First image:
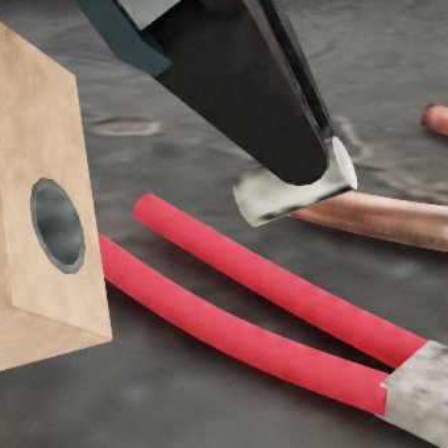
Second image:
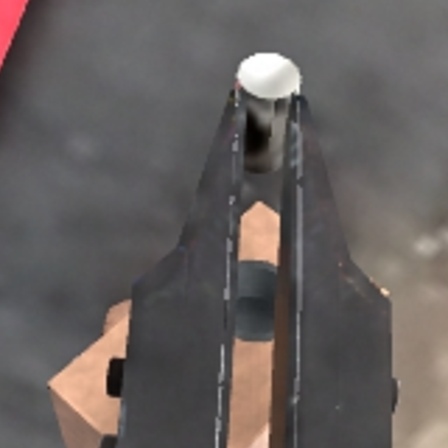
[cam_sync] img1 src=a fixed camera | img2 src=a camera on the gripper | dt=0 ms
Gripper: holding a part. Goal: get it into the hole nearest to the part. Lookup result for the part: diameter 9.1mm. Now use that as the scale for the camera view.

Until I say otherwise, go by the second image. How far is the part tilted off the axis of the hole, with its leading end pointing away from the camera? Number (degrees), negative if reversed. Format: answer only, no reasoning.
+4
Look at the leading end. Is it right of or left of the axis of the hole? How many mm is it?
2.5 mm left
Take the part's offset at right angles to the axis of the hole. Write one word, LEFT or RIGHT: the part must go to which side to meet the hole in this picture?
RIGHT
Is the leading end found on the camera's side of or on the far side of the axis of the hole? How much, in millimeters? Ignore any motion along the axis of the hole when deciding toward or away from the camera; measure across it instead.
6.9 mm to the far side
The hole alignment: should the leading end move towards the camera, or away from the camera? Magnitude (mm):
6.9 mm towards
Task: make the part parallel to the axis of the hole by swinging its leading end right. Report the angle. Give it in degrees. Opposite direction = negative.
+1
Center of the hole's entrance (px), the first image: (58, 225)
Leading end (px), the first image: (245, 201)
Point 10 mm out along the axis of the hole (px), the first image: (106, 209)
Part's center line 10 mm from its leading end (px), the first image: (300, 180)
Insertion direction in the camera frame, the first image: [-0.84, 0.30, 0.45]
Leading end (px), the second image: (259, 151)
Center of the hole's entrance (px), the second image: (255, 299)
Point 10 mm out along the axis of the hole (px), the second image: (259, 269)
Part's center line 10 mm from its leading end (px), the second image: (264, 110)
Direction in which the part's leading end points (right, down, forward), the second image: [-0.05, 0.63, 0.78]
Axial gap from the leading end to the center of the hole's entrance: 33.1 mm
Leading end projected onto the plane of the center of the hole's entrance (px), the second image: (246, 268)
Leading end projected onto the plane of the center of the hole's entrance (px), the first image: (78, 255)
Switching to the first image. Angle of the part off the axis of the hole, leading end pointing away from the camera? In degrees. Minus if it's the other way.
+2
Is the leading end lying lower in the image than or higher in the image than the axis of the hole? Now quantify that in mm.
6.2 mm lower
